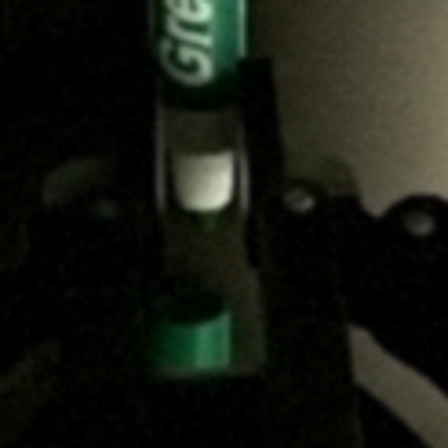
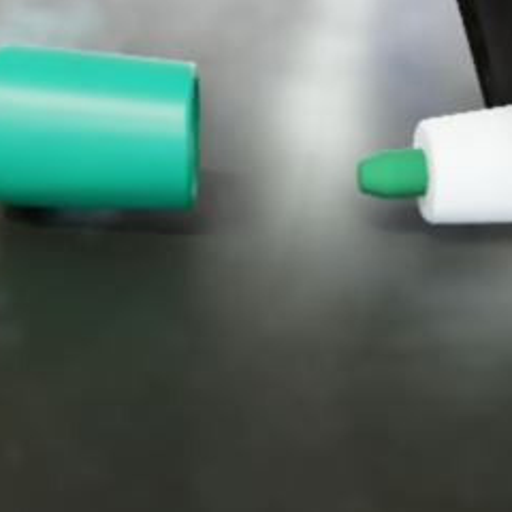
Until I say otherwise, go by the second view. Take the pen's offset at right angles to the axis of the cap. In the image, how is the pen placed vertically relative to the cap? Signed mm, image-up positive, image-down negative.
-3.9 mm
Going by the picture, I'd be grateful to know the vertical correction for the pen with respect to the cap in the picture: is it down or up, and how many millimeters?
Up, 3.9 mm
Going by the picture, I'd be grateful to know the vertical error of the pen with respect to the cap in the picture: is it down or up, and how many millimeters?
Down, 3.9 mm
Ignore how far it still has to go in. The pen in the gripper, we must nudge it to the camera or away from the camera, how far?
Away from the camera, 2.6 mm.
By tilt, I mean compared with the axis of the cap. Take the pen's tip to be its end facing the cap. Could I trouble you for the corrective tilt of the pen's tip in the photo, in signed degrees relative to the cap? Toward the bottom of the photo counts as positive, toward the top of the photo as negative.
-5°
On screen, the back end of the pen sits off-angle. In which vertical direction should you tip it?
Down
